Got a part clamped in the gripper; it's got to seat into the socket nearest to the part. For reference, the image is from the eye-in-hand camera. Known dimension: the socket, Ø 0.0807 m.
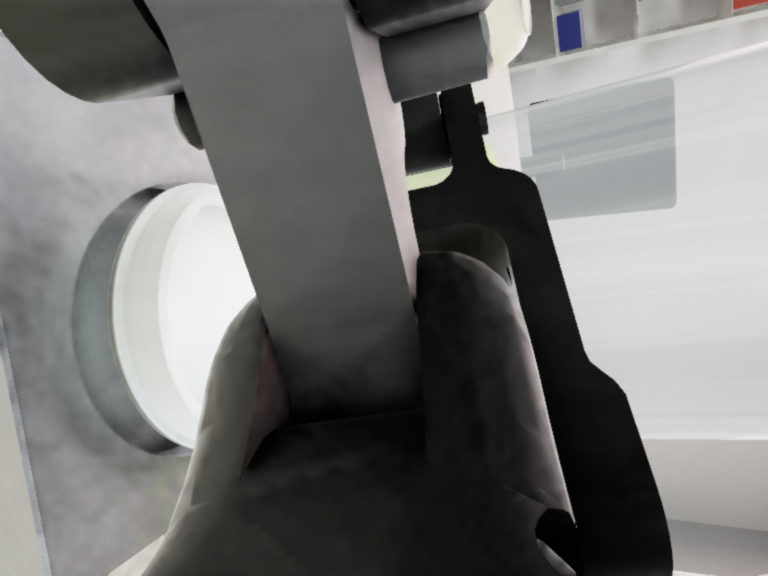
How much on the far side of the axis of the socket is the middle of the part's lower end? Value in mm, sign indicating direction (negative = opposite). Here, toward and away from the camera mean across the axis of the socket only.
0.6

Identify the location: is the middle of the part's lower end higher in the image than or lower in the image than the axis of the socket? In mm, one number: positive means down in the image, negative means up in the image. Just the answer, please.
-0.6

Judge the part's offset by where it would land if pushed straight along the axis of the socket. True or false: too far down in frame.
False

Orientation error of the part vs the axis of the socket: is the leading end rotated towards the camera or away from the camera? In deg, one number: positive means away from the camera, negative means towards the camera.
-4

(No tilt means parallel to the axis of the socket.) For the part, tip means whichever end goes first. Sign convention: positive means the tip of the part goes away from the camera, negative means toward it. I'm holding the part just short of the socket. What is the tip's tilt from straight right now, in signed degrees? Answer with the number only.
-4

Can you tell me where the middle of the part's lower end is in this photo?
(217,314)

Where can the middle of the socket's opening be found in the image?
(199,317)

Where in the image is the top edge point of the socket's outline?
(197,185)

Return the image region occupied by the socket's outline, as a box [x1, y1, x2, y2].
[70, 182, 281, 456]

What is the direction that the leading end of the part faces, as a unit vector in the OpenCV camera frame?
[-0.93, 0.10, 0.36]

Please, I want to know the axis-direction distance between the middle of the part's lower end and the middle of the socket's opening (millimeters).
6.4 mm

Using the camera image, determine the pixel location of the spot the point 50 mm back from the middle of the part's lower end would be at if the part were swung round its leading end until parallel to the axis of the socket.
(366,309)

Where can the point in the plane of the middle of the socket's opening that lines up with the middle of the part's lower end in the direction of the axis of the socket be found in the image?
(201,315)
